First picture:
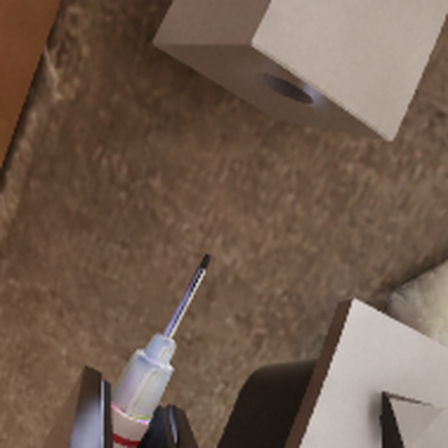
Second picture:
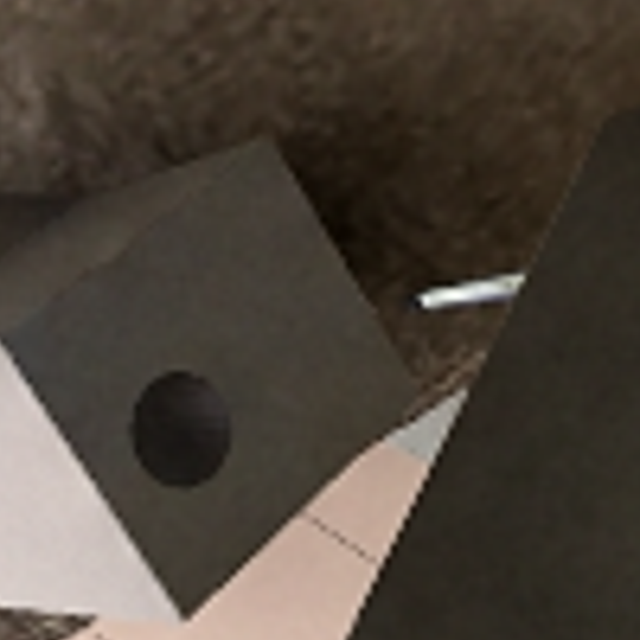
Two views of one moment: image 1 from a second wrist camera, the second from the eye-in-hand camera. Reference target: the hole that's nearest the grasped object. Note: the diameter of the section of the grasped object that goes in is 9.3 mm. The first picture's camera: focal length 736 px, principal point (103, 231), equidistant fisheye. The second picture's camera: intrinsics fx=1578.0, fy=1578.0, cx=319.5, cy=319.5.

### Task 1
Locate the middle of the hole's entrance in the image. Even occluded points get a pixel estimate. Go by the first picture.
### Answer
(283, 87)
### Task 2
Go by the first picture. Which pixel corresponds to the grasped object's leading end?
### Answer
(209, 254)
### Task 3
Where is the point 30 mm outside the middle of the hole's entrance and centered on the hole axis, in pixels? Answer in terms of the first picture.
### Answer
(213, 230)
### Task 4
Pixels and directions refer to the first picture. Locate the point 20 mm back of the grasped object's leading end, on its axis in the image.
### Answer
(163, 342)
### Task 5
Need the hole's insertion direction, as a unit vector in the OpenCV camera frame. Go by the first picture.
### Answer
[0.44, -0.89, -0.06]
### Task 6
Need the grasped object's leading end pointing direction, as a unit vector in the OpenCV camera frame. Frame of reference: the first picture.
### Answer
[0.45, -0.89, -0.06]
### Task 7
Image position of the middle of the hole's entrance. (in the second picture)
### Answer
(182, 430)
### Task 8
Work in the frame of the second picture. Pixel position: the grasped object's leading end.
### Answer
(406, 303)
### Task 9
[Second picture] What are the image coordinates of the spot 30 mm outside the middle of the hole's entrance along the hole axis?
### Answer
(354, 414)
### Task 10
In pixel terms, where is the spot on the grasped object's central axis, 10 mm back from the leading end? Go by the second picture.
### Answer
(480, 290)
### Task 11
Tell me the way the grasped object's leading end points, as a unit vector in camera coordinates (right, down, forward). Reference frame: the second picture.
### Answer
[-0.59, 0.10, 0.80]
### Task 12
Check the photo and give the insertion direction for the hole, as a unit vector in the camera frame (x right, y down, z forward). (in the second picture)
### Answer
[-0.59, 0.10, 0.80]
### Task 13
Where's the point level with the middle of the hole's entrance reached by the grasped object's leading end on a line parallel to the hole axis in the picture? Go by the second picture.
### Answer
(202, 339)
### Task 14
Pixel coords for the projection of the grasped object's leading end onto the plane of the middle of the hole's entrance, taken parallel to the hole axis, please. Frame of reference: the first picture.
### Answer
(284, 100)
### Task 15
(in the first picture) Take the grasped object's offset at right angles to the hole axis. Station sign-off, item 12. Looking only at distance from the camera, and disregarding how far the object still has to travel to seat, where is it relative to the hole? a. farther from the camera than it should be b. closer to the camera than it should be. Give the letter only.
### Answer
a
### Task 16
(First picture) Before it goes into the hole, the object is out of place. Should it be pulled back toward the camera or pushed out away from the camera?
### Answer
Pulled back
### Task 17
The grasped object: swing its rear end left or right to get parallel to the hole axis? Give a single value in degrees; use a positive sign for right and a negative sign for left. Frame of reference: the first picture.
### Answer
0
